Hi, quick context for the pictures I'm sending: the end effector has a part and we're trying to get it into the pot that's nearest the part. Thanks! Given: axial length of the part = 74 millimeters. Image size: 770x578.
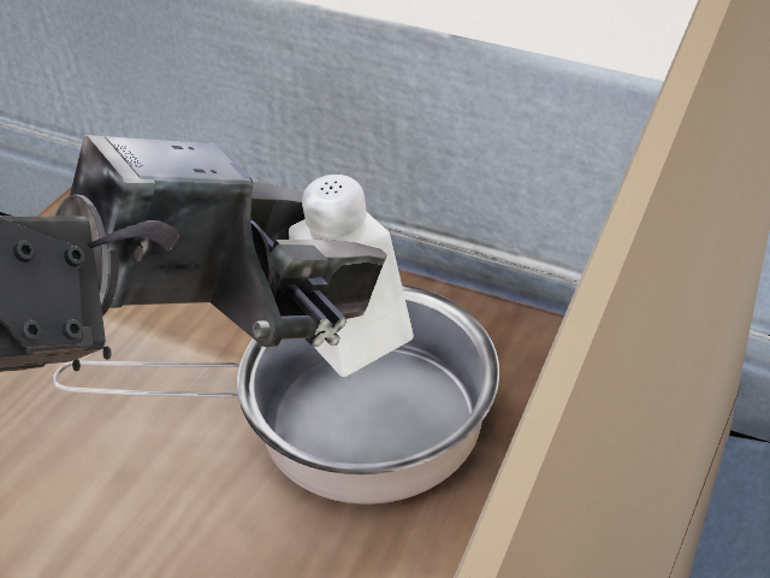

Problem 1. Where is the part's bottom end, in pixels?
(356, 335)
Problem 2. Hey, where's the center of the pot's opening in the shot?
(367, 369)
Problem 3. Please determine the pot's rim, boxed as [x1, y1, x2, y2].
[246, 288, 488, 464]
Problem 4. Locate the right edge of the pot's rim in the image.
(488, 357)
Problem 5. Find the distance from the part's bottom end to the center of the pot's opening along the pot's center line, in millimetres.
3.7
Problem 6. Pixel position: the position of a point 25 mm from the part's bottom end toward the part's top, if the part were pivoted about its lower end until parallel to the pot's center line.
(351, 288)
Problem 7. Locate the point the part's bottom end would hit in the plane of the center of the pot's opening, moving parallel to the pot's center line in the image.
(356, 342)
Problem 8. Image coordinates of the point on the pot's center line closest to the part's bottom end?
(367, 362)
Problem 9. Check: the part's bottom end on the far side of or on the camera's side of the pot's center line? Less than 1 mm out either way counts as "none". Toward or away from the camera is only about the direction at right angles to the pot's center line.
Far side
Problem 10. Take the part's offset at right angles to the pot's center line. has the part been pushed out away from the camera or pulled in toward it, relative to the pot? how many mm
pushed out away from the camera, 15.5 mm
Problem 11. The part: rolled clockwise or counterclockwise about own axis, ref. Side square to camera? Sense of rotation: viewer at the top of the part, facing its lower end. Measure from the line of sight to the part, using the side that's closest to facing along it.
Counterclockwise
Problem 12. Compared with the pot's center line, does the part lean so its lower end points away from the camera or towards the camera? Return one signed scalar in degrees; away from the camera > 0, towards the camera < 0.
+1
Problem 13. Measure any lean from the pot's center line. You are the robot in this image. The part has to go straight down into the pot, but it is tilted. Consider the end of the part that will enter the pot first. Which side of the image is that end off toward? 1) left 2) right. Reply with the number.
2
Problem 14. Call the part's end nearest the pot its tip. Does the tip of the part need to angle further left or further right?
Further left
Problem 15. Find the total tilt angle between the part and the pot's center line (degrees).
3
